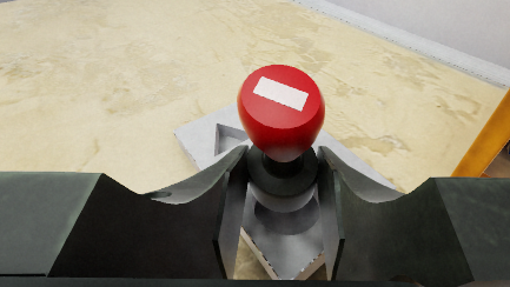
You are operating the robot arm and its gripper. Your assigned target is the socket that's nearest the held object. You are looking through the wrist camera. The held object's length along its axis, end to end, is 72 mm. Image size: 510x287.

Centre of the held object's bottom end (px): (282, 179)
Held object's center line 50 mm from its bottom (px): (278, 129)
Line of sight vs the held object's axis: 24.3 degrees
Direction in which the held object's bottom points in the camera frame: [-0.02, 0.57, 0.82]
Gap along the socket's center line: 6.8 mm
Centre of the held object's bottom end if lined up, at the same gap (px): (286, 194)
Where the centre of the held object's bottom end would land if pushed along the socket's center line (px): (282, 186)
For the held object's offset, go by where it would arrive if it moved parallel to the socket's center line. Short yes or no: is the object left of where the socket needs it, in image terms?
Yes
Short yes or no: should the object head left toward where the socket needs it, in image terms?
No
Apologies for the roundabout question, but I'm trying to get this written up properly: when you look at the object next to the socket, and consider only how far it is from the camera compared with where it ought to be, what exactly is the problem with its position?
It's too far from the camera
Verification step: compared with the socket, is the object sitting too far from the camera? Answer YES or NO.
YES
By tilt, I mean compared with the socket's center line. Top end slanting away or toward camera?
toward
